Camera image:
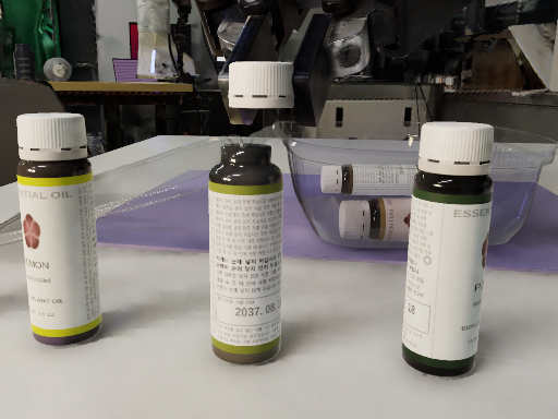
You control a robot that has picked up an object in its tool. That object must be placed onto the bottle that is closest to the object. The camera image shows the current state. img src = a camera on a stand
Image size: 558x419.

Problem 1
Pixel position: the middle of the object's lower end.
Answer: [261, 106]

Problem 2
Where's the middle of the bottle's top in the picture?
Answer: [246, 146]

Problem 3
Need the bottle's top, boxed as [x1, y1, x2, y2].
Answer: [220, 143, 271, 149]

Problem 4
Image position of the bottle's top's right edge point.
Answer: [271, 146]

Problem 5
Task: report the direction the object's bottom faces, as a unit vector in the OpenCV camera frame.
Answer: [0.00, 0.97, 0.22]

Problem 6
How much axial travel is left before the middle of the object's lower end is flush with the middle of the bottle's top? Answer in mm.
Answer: 11.8 mm

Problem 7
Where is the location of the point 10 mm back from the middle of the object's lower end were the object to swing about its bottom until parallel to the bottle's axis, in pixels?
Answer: [261, 75]

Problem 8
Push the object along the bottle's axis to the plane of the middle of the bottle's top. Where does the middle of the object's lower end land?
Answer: [261, 142]

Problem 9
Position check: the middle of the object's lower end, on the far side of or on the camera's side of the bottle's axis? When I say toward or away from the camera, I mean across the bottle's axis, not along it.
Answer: far side
